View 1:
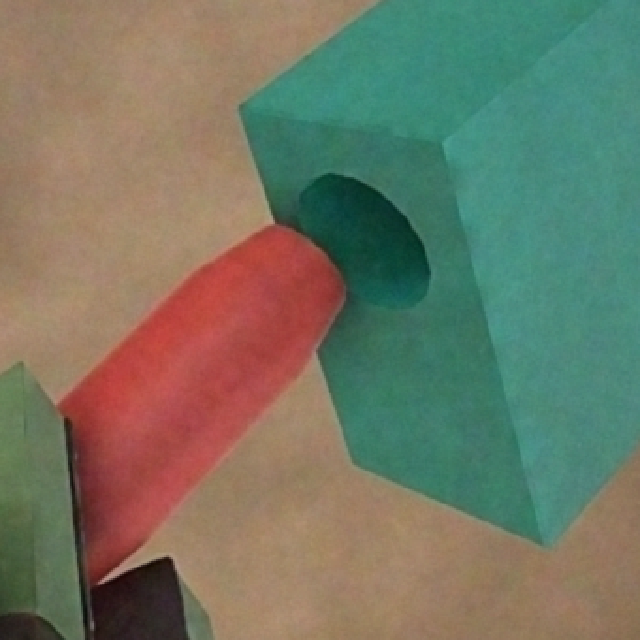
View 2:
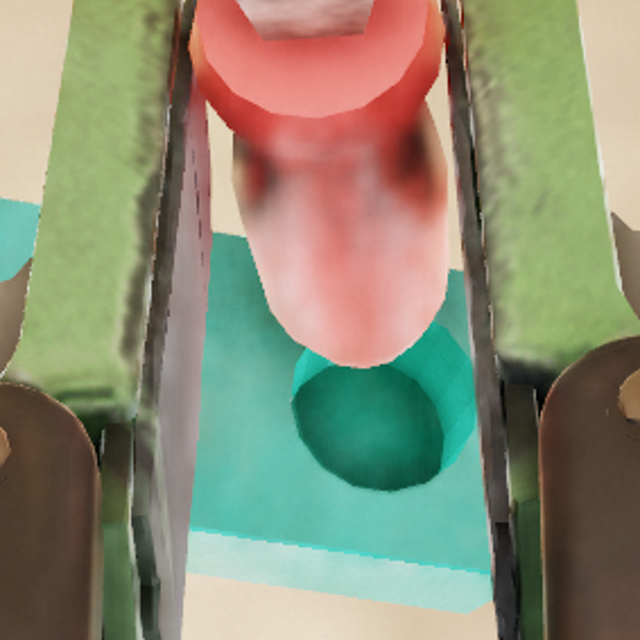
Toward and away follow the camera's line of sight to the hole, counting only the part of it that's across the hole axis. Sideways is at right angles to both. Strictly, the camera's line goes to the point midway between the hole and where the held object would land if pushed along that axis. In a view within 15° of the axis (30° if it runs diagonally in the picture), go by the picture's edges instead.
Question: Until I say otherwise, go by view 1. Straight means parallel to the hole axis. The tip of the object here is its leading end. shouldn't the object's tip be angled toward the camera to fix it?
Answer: no

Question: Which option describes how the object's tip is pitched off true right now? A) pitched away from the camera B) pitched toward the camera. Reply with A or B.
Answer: B

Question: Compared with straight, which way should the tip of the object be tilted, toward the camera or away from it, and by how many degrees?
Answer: Away from the camera, 7°

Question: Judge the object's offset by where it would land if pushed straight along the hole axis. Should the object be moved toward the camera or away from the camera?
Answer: toward the camera

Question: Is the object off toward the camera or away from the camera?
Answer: away from the camera

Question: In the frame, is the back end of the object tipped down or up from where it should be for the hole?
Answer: down

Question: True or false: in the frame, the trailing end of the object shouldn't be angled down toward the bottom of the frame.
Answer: True

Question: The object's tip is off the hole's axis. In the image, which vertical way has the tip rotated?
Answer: Up
